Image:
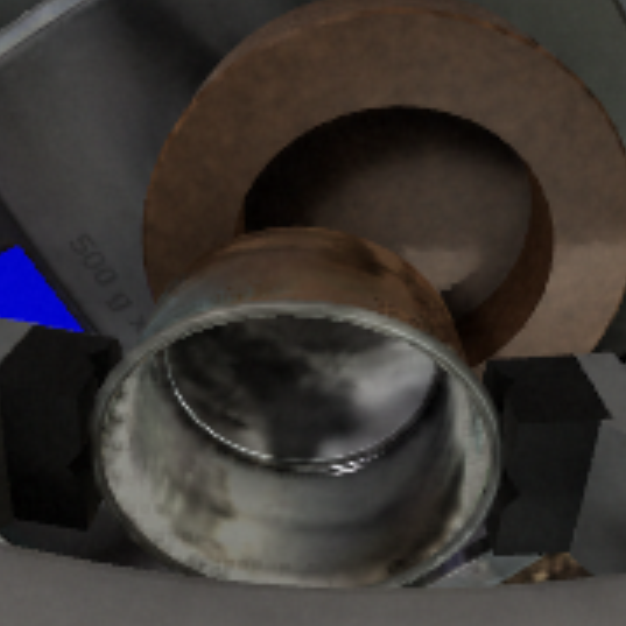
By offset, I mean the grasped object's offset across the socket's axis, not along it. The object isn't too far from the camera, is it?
Yes, it is.

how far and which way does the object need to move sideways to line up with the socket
12.2 mm right

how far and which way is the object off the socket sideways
12.2 mm left

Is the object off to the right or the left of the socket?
It's off to the left.
